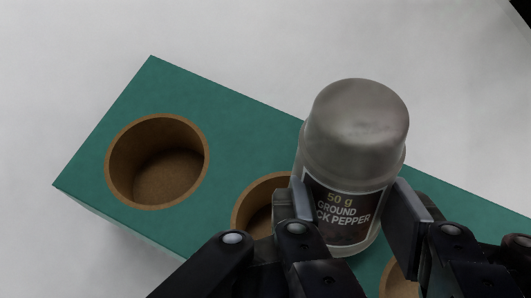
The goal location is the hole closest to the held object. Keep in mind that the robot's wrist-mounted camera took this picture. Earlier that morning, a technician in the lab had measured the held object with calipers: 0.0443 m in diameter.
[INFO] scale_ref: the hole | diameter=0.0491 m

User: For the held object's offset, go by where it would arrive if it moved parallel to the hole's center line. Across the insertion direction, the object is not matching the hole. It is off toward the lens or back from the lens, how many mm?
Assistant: Back from the lens, 7 mm.

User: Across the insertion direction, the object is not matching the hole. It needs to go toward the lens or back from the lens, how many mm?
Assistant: Toward the lens, 7 mm.

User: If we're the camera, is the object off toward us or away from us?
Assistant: away from us

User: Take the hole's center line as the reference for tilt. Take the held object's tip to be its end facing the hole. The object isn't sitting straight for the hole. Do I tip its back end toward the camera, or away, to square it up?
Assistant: Toward

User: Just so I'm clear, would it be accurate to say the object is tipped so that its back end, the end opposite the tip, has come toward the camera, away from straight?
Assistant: No

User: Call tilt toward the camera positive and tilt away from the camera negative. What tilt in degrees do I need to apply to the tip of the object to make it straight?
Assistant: -13°

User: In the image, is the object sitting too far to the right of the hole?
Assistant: Yes

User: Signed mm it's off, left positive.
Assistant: -19 mm
